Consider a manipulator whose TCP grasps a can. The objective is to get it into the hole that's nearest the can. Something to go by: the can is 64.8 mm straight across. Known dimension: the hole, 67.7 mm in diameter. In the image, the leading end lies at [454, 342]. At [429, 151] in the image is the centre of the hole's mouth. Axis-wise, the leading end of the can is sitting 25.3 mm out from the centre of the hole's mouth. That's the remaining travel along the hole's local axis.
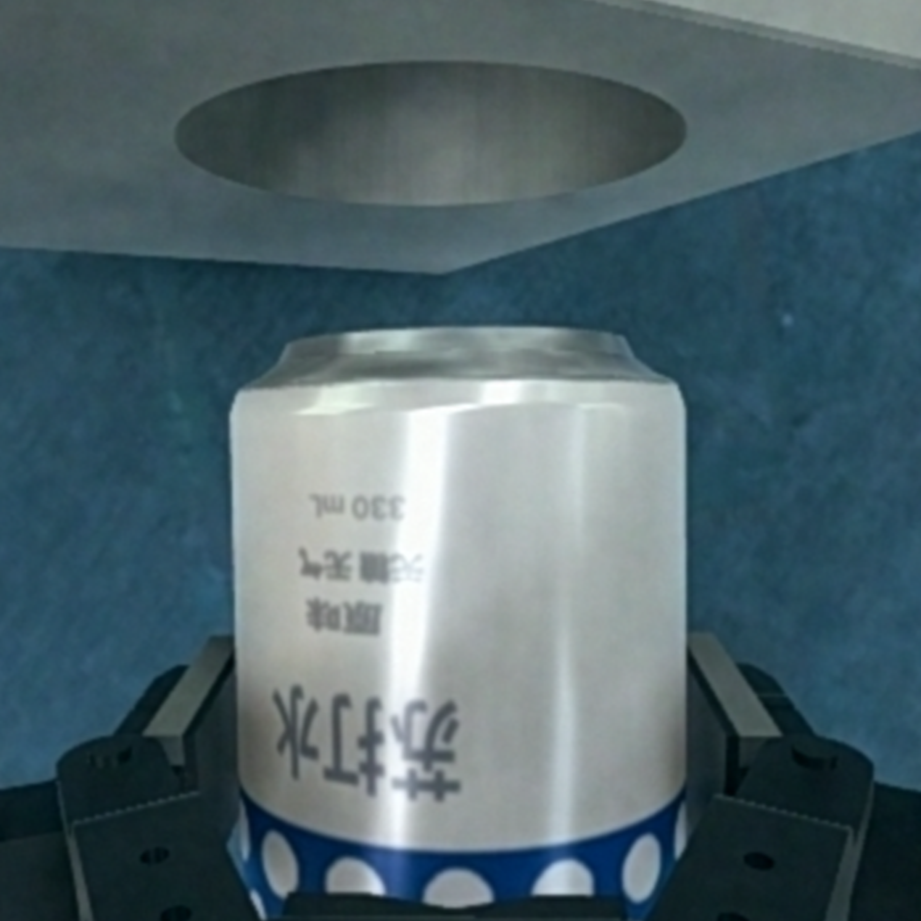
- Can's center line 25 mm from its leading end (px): [456, 512]
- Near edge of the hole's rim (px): [424, 61]
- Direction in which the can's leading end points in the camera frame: [-0.01, -1.00, -0.05]
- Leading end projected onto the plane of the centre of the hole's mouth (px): [453, 166]
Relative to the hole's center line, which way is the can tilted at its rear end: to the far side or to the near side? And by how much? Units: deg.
1° to the near side
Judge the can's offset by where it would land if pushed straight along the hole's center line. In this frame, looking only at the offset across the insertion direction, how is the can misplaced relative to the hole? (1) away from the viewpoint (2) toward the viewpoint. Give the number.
1
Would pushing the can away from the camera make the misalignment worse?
Yes
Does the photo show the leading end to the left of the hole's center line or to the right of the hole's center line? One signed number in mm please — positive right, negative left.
3.4
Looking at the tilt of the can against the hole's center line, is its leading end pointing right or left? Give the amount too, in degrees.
0°
